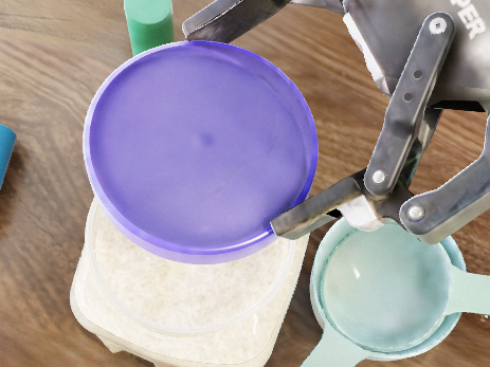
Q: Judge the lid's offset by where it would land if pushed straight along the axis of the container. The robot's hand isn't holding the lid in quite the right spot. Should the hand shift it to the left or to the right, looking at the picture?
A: It should shift it to the left.
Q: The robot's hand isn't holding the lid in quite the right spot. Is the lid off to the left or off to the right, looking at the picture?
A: It's off to the right.
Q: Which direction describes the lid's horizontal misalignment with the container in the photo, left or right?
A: Right
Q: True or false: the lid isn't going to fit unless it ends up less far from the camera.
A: True
